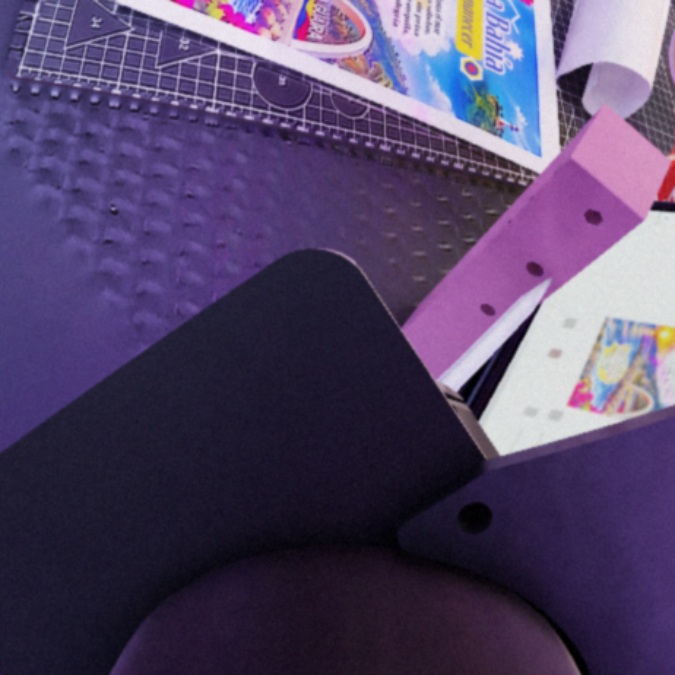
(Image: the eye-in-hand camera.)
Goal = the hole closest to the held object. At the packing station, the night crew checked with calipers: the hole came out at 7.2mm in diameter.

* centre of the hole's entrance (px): (534,269)
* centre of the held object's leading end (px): (550,279)
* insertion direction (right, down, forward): [0.55, -0.66, 0.52]

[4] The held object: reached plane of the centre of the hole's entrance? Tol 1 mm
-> yes
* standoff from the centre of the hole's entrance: 0.6 mm
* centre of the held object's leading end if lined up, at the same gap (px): (534,270)
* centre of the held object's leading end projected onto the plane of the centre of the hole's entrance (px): (551,277)

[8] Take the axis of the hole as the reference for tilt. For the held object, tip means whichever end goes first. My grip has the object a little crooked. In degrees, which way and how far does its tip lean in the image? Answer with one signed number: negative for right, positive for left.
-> -8°

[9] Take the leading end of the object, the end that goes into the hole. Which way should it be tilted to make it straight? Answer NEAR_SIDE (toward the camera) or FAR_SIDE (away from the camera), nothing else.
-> NEAR_SIDE

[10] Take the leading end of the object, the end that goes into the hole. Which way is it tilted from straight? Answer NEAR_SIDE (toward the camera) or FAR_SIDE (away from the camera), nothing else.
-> FAR_SIDE
